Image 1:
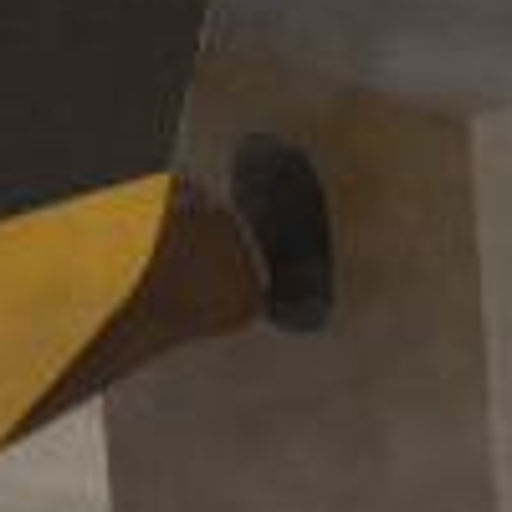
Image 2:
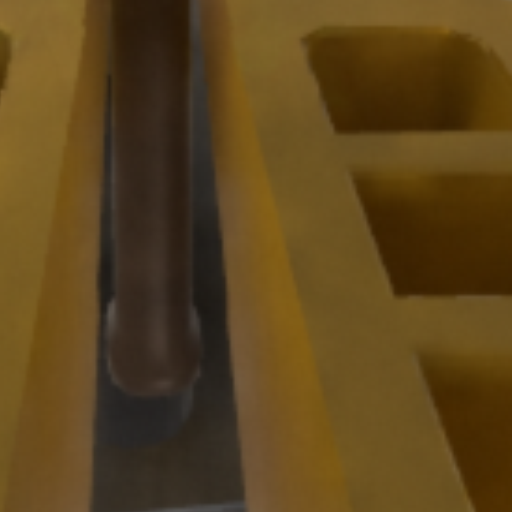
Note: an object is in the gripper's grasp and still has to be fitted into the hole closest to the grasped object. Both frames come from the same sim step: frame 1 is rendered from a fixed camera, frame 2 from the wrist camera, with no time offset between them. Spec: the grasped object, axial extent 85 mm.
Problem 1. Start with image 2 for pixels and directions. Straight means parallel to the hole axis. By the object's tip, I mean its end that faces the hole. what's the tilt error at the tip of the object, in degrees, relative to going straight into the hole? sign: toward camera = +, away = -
+19°
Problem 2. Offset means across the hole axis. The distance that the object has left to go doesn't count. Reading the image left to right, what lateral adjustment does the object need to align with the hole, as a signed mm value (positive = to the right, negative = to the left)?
-2 mm
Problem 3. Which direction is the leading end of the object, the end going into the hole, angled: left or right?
left
